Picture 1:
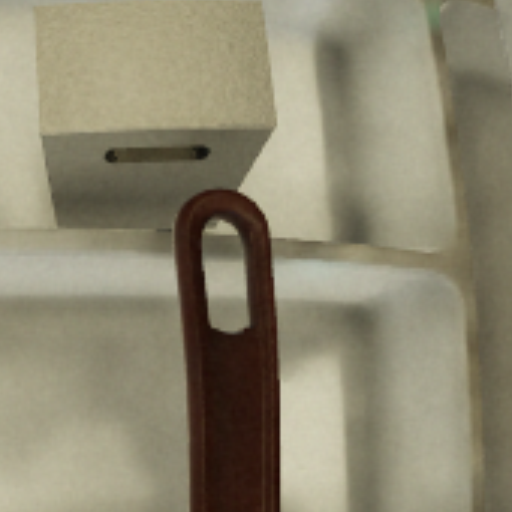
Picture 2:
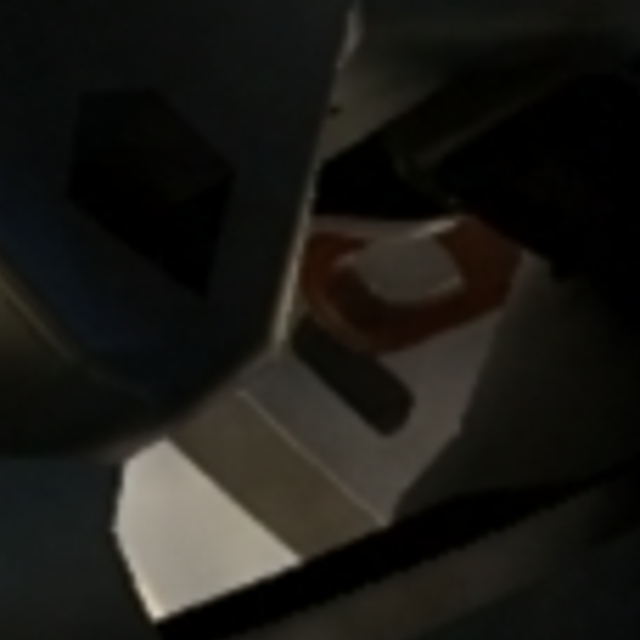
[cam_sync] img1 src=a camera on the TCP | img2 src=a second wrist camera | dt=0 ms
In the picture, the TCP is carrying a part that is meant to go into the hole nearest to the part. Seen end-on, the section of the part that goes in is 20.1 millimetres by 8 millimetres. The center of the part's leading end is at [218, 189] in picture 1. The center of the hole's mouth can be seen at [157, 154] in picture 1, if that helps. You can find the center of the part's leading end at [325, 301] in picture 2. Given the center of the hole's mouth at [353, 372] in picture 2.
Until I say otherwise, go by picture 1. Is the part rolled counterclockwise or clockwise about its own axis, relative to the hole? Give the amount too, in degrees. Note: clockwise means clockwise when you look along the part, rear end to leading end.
8° clockwise
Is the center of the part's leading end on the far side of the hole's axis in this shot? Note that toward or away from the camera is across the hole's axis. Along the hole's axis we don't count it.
Yes
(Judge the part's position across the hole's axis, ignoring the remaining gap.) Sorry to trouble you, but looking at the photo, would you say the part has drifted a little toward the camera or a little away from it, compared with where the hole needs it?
away
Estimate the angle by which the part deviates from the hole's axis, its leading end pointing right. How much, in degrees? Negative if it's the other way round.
0
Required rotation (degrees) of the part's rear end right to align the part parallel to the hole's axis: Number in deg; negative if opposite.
0
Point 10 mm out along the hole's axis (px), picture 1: [160, 200]
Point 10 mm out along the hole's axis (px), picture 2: [394, 358]
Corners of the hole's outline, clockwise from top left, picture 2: [315, 297], [421, 399], [391, 447], [282, 343]
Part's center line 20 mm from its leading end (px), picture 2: [413, 265]
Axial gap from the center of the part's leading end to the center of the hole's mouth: 7.9 mm
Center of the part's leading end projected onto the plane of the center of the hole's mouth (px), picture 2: [294, 314]
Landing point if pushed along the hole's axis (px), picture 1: [214, 153]
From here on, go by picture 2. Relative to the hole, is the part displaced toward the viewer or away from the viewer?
Toward the viewer
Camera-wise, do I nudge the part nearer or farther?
farther
